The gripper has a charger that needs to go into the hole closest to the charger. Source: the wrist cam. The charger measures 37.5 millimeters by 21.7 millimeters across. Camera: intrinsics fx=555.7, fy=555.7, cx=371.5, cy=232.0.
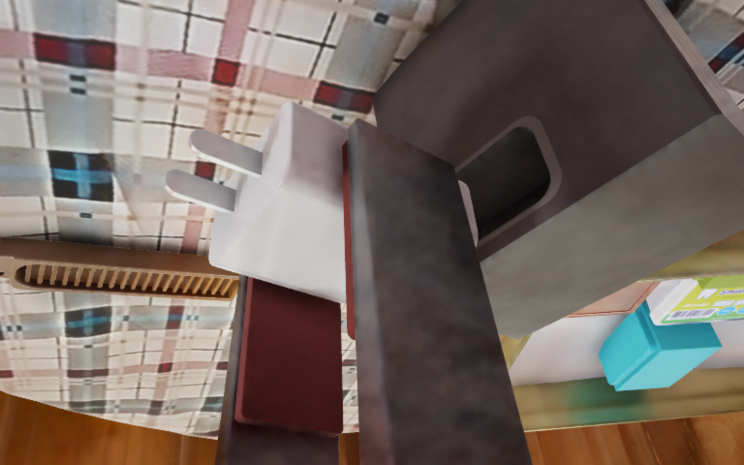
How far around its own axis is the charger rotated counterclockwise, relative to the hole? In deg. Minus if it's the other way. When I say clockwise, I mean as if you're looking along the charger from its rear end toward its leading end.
-1
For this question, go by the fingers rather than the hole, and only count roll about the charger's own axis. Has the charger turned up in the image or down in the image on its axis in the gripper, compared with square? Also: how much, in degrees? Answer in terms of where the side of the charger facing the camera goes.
1 degree down
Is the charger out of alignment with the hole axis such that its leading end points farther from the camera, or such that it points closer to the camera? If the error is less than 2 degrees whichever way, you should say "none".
Closer
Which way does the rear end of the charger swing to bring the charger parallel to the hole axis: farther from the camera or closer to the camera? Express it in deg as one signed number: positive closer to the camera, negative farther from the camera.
+6
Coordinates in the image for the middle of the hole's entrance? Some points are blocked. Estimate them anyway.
(479, 196)
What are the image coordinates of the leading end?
(421, 251)
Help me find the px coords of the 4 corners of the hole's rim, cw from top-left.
(419, 201), (527, 117), (556, 189), (434, 269)
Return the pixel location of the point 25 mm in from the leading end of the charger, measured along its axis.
(334, 218)
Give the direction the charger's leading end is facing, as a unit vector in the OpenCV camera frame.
[0.82, 0.31, 0.49]
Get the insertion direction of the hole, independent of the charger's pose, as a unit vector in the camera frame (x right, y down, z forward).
[0.76, 0.29, 0.58]
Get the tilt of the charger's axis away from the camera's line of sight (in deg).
55
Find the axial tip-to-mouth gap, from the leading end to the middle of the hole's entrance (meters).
0.0118
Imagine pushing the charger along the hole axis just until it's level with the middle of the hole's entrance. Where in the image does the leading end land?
(454, 264)
